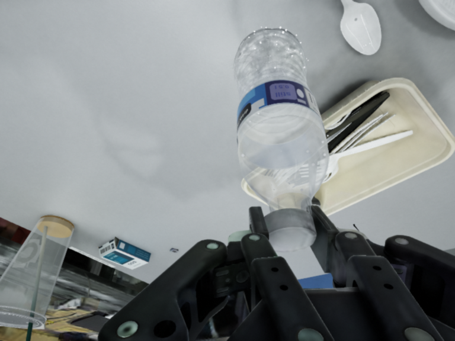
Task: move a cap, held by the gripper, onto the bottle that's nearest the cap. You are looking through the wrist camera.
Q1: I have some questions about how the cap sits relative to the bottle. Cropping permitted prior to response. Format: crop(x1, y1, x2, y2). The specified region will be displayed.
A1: crop(230, 160, 340, 270)
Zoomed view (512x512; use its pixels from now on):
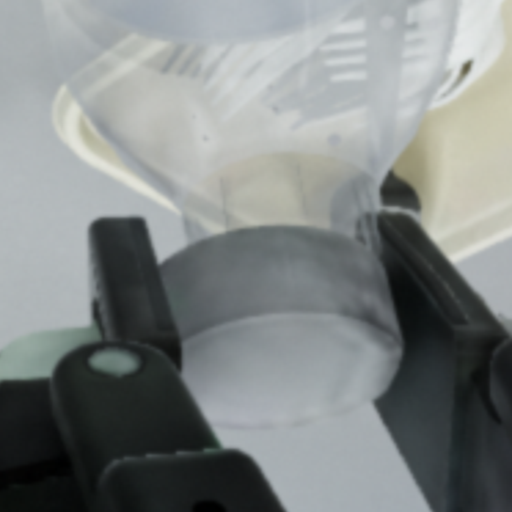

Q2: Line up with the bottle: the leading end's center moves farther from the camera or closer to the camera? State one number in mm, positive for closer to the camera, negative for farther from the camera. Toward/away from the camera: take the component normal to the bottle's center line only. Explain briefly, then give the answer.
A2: Leading end at (260, 288), bottle at (288, 271)
Gap along the axis ≈ 1.7 mm
Pushed straight on, it lands at (259, 275)
Its miss has a component of 0.8 px farther from the camera
Scale that way ≈ 4.37 px/mm
Offset = 0.8 / 4.37 = 0.2 mm
Answer: 0.2

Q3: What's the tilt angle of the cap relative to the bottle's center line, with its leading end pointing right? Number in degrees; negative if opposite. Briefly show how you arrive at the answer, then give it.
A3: Leading end at (260, 288)
10 mm back along its center line: (273, 362)
If it were straight, that would be at (270, 362)
The difference has a component of 3.0 px right
At about 8.71 px/mm, that's 3.0 / 8.71 = 0.3 mm
Its tail end leans asin(0.3 / 10) = 2° that way, so its leading end points left
Answer: -2
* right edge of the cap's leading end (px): (384, 271)
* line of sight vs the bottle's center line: 58 deg
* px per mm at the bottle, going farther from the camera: 4.4
